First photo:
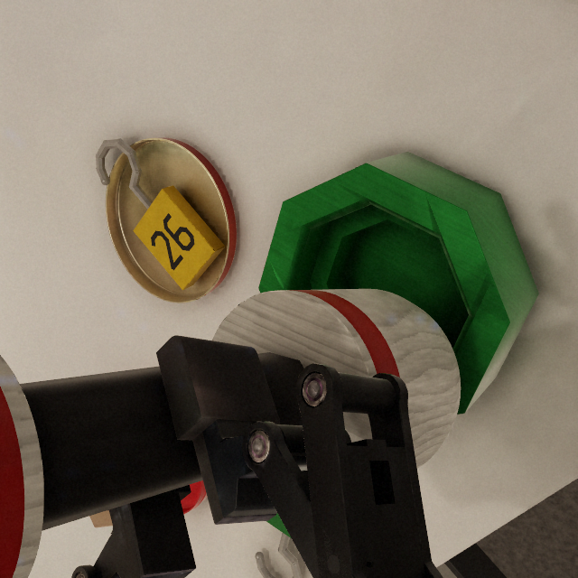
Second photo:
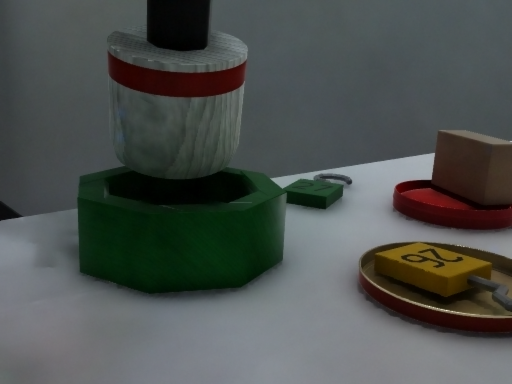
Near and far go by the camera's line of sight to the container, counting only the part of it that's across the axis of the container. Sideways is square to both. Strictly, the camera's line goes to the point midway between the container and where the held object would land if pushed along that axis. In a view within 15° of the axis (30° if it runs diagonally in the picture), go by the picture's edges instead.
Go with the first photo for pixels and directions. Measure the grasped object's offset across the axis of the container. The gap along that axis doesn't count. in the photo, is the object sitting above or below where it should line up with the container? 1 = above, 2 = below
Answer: 2
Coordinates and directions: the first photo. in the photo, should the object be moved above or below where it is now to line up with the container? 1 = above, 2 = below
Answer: 1
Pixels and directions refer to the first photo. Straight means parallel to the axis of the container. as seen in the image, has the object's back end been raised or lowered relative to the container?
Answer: it's been raised.
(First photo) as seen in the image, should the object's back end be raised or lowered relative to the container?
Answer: it should be lowered.
